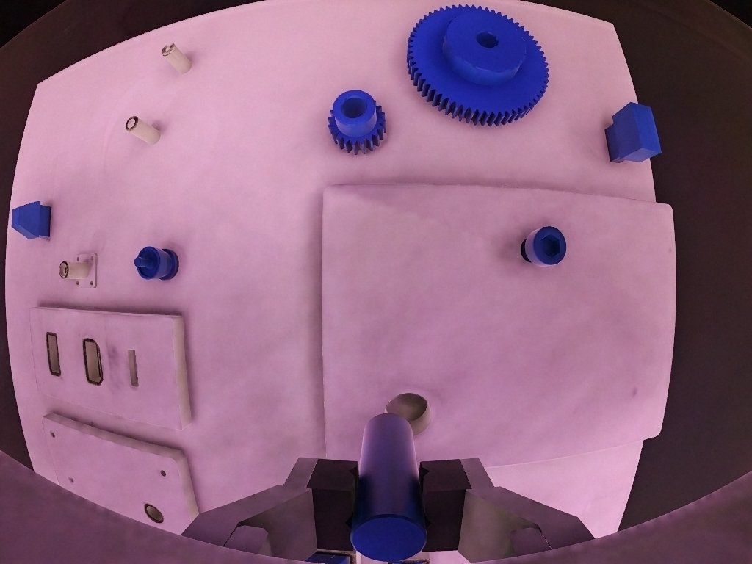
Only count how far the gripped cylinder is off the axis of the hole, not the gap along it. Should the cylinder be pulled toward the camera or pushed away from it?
pulled
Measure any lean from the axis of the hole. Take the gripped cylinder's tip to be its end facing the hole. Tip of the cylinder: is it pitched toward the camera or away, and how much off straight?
Toward, 5°
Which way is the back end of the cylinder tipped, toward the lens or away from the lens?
Away from the lens
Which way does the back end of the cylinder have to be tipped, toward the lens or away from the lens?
Toward the lens
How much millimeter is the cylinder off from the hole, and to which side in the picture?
7.2 mm to the left
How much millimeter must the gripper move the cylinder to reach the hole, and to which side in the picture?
7.2 mm to the right
